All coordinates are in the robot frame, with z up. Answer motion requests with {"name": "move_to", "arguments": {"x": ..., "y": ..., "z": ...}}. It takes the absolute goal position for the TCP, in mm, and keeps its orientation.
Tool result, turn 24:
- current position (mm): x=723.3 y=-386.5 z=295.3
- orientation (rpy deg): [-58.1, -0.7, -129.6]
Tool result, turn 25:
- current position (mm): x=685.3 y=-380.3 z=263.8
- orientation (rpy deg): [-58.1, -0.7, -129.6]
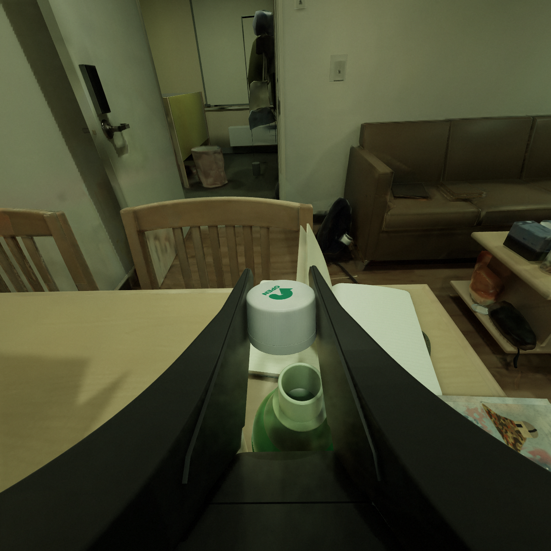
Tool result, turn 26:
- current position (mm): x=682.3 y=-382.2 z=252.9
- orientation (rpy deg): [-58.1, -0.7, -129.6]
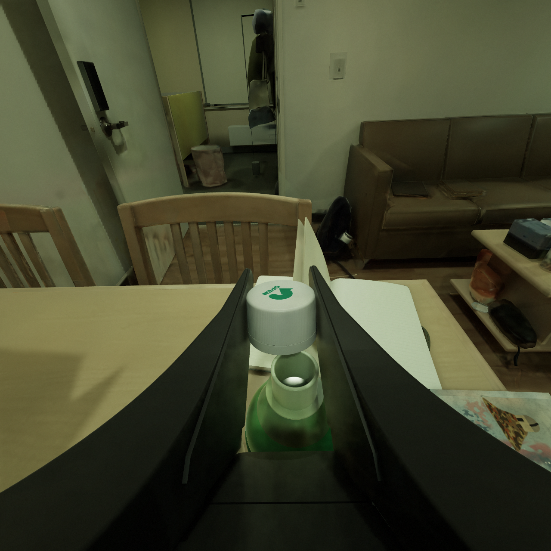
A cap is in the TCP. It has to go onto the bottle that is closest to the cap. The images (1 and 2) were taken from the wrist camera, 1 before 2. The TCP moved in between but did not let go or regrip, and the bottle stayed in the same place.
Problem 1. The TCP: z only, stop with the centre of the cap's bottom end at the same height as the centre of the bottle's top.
{"name": "move_to", "arguments": {"x": 682.3, "y": -382.2, "z": 224.6}}

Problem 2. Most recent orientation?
[-58.1, -0.7, -129.6]

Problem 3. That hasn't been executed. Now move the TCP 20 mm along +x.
{"name": "move_to", "arguments": {"x": 702.3, "y": -382.2, "z": 252.9}}
